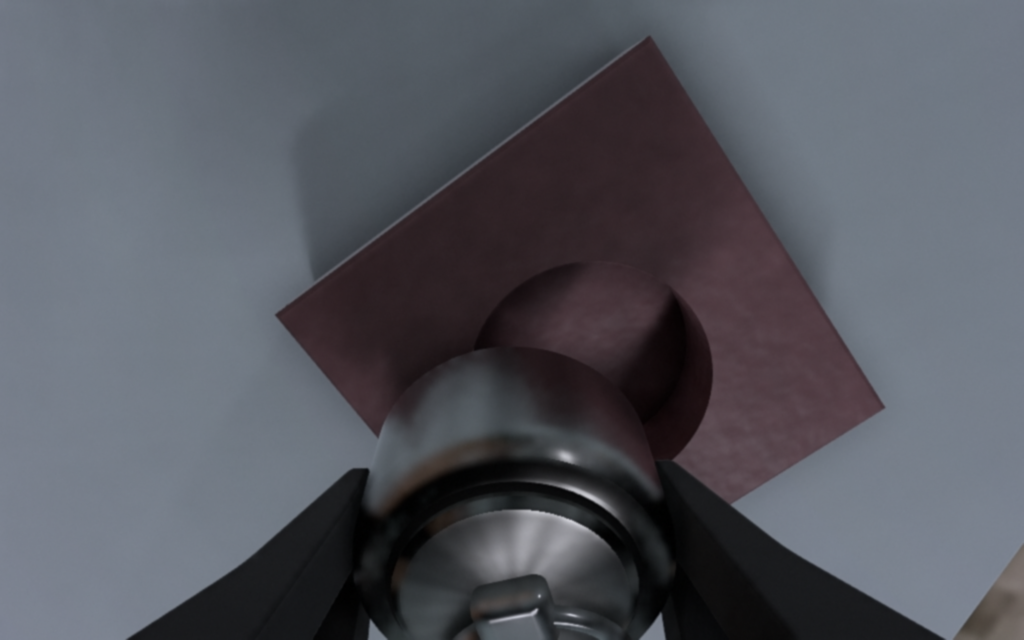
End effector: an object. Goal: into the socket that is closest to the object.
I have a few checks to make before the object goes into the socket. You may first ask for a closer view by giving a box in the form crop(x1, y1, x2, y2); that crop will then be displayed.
crop(160, 20, 780, 640)
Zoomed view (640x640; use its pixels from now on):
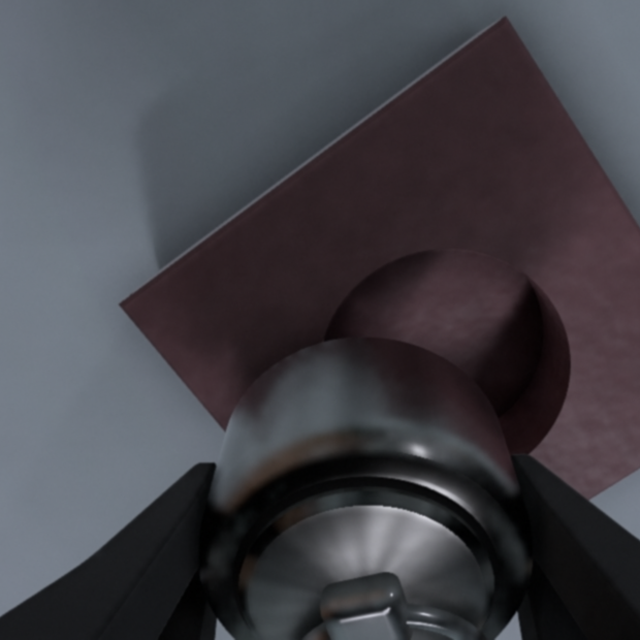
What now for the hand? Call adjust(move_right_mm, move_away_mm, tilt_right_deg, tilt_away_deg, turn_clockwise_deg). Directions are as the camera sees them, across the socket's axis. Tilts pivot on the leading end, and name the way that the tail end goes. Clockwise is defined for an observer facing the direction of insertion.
adjust(15.7, -5.8, 1, -9, 0)
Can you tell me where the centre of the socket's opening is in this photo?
x=444, y=373
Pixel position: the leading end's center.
x=363, y=459
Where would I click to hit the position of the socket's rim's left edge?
x=320, y=392
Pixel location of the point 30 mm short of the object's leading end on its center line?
x=366, y=603
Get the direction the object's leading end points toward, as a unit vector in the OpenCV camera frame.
[-0.01, -0.41, 0.91]
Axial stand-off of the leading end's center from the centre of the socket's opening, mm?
17.4 mm
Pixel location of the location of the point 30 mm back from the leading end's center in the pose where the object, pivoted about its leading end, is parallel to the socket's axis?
x=365, y=569
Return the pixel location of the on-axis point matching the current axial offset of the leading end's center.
x=456, y=410
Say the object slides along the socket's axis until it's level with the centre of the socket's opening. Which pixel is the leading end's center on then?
x=363, y=416
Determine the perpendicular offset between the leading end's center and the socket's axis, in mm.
16.8 mm
